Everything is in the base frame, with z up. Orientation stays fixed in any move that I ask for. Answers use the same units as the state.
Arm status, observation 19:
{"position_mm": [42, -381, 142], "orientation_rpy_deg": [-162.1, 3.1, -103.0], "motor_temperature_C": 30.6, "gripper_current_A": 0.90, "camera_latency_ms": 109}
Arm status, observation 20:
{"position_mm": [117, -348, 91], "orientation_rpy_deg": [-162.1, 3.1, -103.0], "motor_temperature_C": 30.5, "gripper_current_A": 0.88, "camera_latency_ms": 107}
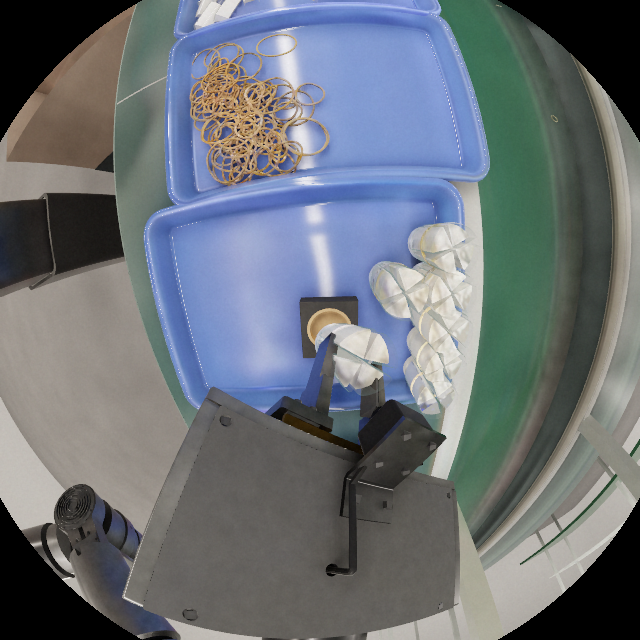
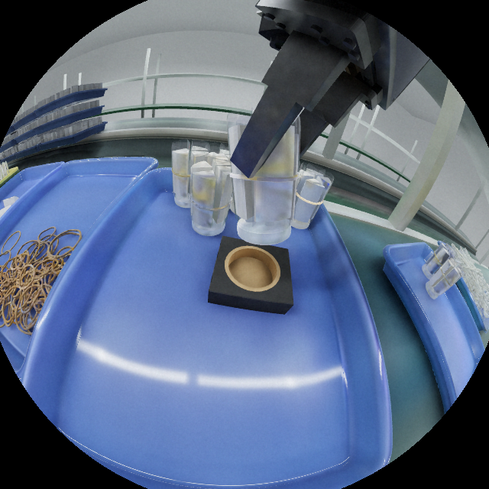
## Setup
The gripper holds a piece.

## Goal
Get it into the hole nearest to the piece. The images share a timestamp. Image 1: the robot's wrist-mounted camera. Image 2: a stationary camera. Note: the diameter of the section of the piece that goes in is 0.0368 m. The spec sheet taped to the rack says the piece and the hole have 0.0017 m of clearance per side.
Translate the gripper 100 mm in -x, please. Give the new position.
[17, -348, 91]
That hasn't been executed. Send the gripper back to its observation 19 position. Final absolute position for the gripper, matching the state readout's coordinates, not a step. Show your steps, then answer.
Now at [117, -348, 91]
Move by [-75, -33, 51]
x: 117 - 75 = 42
y: -348 - 33 = -381
z: 91 + 51 = 142
So: [42, -381, 142]
